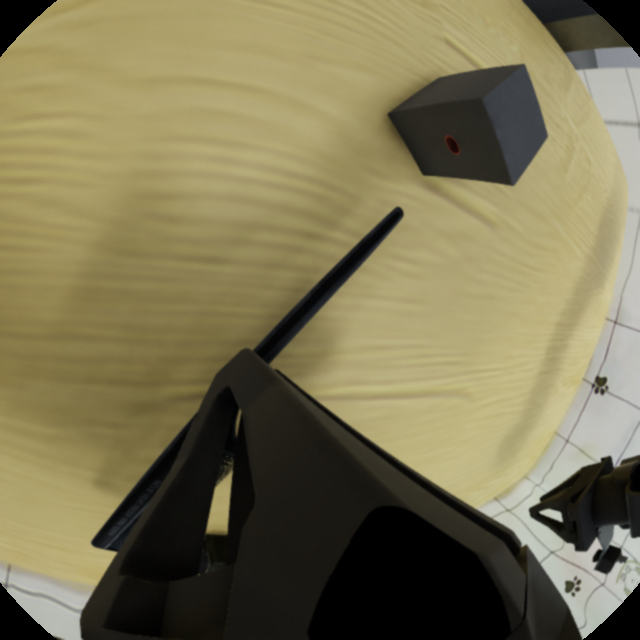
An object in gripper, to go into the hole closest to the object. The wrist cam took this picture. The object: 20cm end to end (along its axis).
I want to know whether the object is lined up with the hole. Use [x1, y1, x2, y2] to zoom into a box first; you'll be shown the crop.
[320, 80, 530, 290]
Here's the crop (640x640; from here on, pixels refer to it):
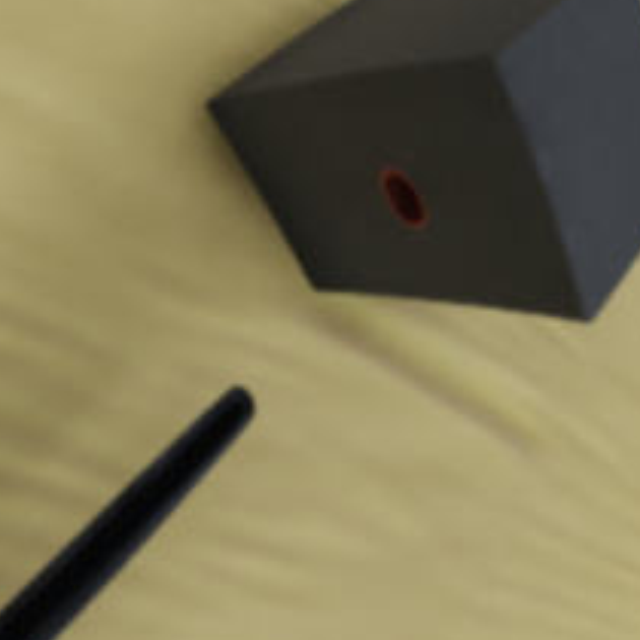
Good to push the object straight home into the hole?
No. Swing the object's back end 4 degrees away from the camera, pivoting on its leading end. Shift the object 0.34 cm left and 0.29 cm towards the camera. Then guide it straight in.
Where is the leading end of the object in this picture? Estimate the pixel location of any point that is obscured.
[249, 396]
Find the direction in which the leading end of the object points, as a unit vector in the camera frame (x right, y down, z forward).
[0.69, -0.72, 0.05]
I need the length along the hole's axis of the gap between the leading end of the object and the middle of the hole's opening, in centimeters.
3.45
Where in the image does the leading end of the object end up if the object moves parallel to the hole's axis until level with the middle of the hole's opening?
[413, 228]
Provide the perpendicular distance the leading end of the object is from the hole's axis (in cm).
0.45
